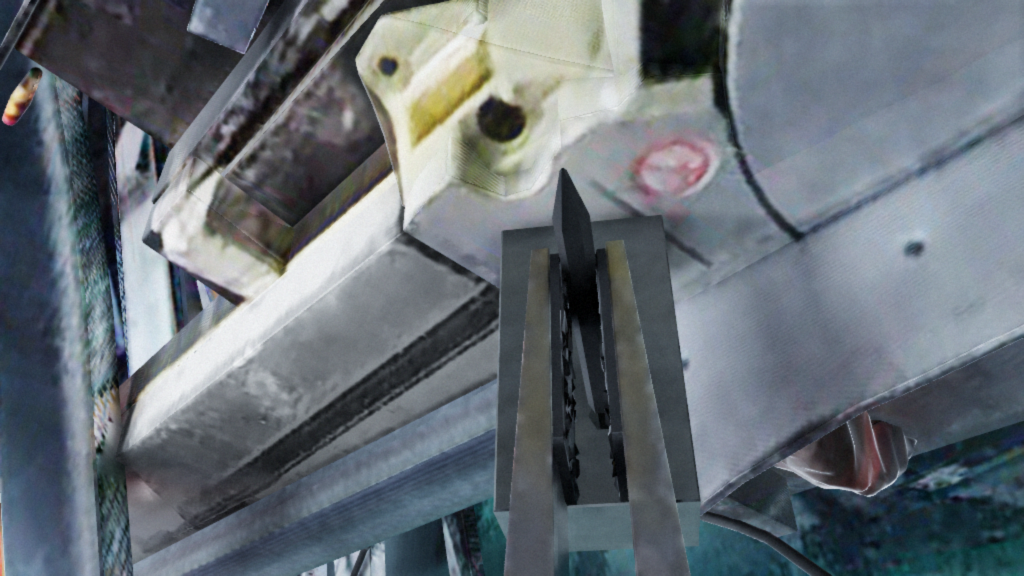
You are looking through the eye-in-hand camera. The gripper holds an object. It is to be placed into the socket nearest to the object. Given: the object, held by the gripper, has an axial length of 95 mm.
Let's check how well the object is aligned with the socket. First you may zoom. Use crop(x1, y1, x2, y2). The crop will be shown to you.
crop(540, 330, 670, 460)
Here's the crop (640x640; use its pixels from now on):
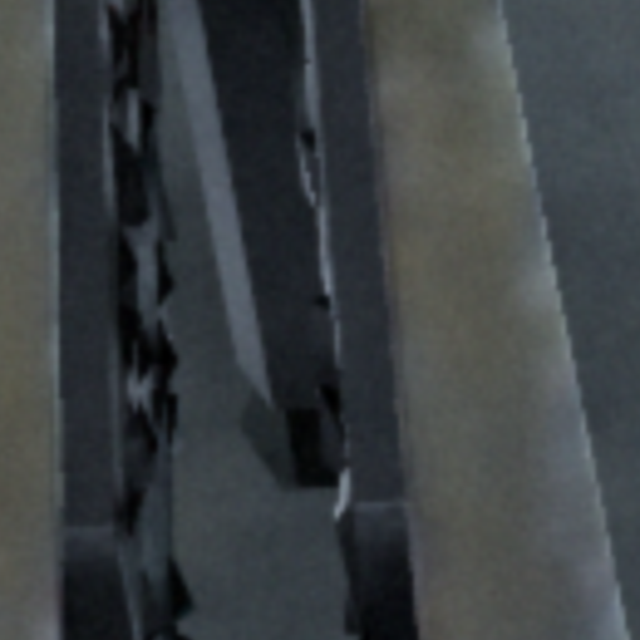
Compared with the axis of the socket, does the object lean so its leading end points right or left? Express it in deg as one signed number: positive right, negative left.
0
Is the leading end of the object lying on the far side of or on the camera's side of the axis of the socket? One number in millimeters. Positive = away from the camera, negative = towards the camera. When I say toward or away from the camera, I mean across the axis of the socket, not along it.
3
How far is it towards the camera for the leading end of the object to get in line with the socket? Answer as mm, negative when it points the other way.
3
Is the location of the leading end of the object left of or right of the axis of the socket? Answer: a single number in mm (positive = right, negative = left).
-1
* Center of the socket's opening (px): [322, 417]
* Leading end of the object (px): [304, 359]
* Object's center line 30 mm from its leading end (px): [259, 88]
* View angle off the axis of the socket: 28°
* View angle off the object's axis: 28°
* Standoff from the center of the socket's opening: 1 mm
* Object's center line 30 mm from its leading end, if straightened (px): [261, 78]
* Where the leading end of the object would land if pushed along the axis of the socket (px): [305, 367]
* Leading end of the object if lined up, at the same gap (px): [321, 409]
